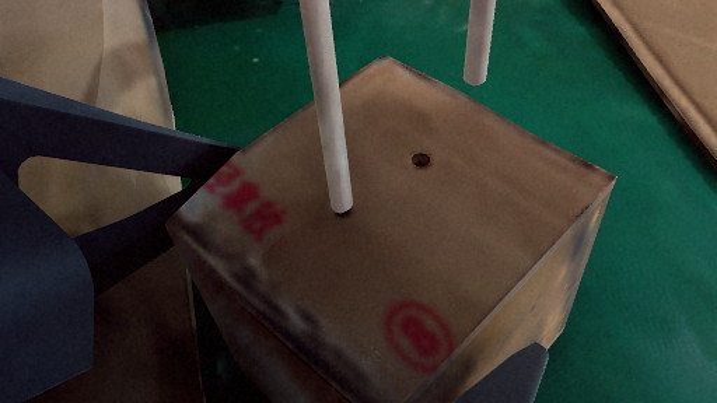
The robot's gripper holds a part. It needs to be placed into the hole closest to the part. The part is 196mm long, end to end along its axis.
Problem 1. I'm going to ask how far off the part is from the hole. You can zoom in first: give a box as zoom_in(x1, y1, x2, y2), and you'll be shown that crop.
zoom_in(330, 0, 590, 260)
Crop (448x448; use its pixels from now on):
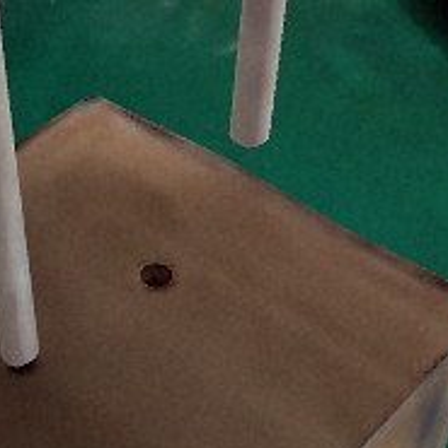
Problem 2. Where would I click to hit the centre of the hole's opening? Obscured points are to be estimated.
[156, 275]
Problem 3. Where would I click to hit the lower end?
[248, 138]
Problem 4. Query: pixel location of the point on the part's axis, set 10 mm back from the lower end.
[256, 68]
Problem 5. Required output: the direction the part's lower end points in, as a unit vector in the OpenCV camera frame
[0.05, 0.66, 0.75]
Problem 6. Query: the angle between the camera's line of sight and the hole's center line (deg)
44.7°
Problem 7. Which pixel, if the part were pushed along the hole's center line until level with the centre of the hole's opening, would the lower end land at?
[231, 268]
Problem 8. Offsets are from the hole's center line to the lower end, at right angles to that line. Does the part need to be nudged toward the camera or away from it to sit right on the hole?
Toward it
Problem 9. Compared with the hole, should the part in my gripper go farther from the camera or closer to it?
It should go closer to the camera.
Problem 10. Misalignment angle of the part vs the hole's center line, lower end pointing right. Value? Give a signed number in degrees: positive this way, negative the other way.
1.0
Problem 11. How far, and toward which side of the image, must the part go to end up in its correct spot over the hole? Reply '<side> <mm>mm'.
left 10mm
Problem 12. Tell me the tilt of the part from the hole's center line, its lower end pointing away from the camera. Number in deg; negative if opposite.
-0.2
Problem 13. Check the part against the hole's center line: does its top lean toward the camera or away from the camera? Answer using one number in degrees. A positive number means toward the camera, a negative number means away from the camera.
-0.2
